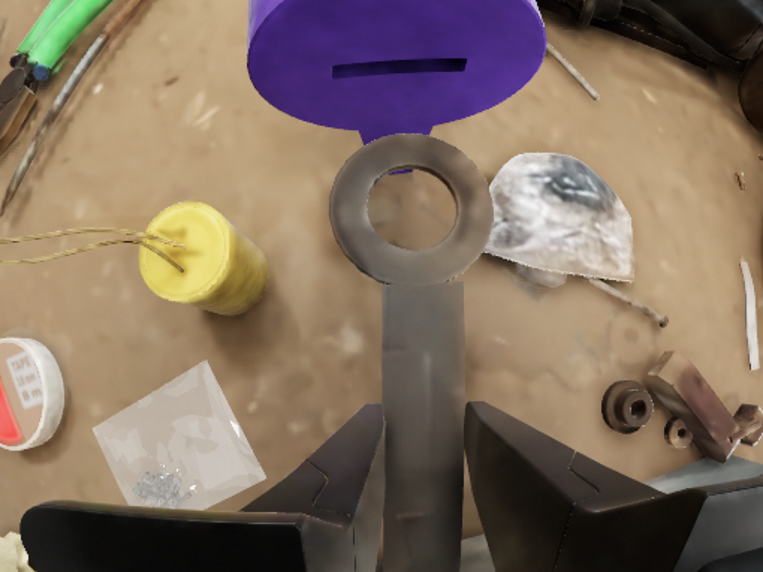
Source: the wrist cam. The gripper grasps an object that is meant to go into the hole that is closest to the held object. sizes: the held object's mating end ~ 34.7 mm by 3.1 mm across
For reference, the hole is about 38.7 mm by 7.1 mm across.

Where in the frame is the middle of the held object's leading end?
[408, 135]
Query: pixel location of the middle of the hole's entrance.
[399, 66]
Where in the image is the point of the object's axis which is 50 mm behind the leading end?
[415, 334]
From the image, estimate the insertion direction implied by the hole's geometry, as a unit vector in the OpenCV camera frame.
[-0.08, -1.00, -0.04]
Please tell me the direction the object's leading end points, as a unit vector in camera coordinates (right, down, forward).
[-0.01, -1.00, -0.05]
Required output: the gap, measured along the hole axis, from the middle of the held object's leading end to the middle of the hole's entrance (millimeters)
28 mm
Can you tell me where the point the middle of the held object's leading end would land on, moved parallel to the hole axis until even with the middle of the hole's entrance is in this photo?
[396, 49]
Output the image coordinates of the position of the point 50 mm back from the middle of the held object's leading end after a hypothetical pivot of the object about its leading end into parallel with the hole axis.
[430, 333]
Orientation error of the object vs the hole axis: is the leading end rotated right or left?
Right
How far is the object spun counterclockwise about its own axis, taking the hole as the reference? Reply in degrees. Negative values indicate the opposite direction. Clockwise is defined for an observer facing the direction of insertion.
-1
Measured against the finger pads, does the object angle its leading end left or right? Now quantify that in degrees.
0°
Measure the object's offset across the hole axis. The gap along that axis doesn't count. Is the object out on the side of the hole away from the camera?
No
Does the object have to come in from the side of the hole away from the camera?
No
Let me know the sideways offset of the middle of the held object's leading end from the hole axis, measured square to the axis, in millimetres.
9 mm
